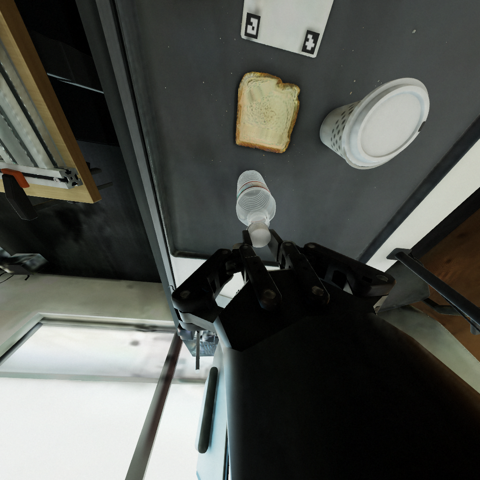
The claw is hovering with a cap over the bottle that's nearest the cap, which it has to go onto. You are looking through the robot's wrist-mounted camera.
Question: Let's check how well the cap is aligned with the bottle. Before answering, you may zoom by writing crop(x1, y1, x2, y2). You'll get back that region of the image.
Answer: crop(230, 160, 330, 260)
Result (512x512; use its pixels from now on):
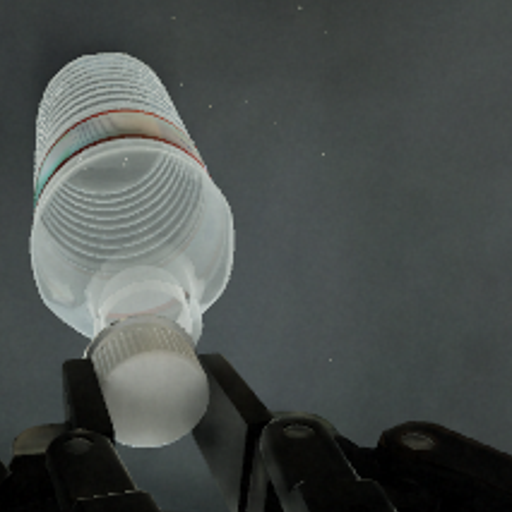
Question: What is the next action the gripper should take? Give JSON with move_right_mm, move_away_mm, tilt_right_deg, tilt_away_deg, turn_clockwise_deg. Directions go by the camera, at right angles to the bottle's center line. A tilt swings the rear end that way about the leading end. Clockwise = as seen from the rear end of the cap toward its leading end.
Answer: {"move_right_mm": 3.2, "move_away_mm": -2.1, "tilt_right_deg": -6, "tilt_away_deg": 1, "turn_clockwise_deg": 0}
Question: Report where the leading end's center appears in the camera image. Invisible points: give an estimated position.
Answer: (138, 365)
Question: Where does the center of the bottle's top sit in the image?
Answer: (146, 330)
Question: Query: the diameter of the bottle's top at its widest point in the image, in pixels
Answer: 91
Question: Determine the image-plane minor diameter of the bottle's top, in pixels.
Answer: 77
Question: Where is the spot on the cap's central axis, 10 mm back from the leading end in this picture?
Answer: (147, 387)
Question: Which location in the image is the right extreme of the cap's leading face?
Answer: (195, 351)
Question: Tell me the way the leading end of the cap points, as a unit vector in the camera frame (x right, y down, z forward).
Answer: [-0.09, -0.56, 0.83]
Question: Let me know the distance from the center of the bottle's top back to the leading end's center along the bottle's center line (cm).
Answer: 1.15
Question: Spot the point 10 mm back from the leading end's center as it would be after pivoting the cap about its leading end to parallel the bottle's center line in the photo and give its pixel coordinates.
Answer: (142, 389)
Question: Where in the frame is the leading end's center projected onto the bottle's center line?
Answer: (151, 355)
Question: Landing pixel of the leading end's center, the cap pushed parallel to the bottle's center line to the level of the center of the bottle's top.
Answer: (134, 339)
